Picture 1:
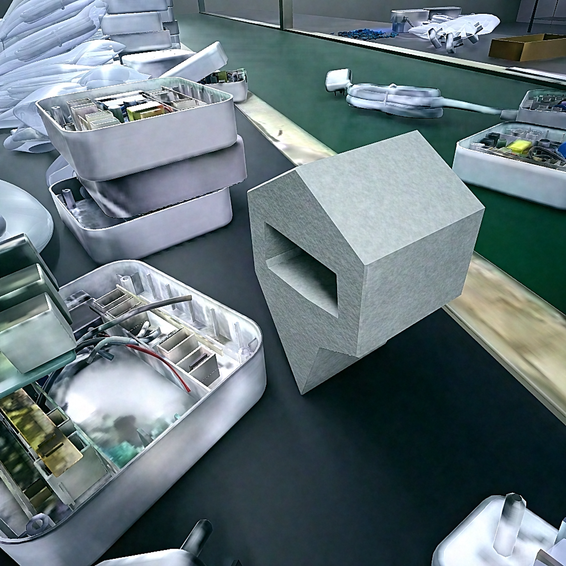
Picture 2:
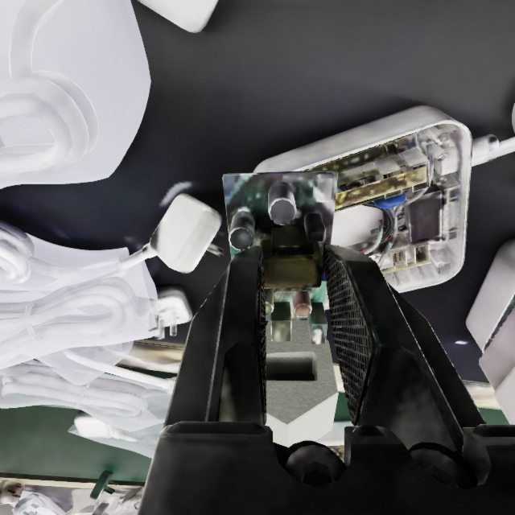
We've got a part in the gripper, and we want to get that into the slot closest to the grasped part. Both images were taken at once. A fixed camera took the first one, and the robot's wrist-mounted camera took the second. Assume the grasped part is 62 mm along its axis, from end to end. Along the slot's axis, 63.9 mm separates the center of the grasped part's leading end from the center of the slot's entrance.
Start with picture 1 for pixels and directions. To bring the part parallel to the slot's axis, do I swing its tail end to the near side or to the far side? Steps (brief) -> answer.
If it were straight, the part would be seen about 91° from end-on
It's seen about 96° from end-on
Its tail end leans 96 - 91 = 5° to the far side, so its leading end points to the near side
So: Near side

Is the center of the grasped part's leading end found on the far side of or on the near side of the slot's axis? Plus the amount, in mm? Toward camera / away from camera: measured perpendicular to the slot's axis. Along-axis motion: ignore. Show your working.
Picture 1: leading end at (54, 290), slot at (297, 268)
Picture 2: leading end at (281, 331), slot at (284, 366)
Let g be the gap along the axis, d the offset away from picture 1's camera, and s the offset downward in picture 1
s ≈ -17.8 mm
In picture 1 it looks 48.7 mm out along the axis: 0.88 g + 0.48 d + 0.04 s = 48.7
In picture 2 it looks -0.5 mm across the axis (right is positive): 0.81 d - 0.59 s = -0.5
Solving: g = 63.6 mm, d = -13.6 mm
So: Near side, 13.6 mm

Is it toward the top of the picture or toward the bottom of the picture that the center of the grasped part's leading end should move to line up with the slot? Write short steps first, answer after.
Leading end at (54, 290), slot at (297, 268)
Gap along the axis ≈ 63.9 mm
Pushed straight in, it lands at (297, 203)
Its miss has a component of 60.3 px toward the top of the picture
Scale that way ≈ 3.38 px/mm
Offset = 60.3 / 3.38 = 17.8 mm
So: Down

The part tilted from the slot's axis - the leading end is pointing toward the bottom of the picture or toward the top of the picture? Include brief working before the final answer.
Leading end at (54, 290)
10 mm back along its center line: (4, 312)
If it were straight, that would be at (1, 309)
The difference has a component of 3.7 px toward the bottom of the picture
At about 5.03 px/mm, that's 3.7 / 5.03 = 0.7 mm
Its tail end leans asin(0.7 / 10) = 4° that way, so its leading end points toward the top of the picture
So: Up
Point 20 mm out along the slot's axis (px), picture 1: (242, 293)
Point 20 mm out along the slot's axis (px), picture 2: (283, 346)
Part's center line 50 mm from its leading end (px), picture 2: (281, 216)
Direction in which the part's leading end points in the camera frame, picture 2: [0.04, 0.84, 0.55]
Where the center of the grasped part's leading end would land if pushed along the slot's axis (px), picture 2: (285, 405)

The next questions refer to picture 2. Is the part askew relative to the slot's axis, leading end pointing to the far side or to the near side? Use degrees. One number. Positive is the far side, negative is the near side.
-7

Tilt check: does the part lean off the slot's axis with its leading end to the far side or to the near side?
Near side
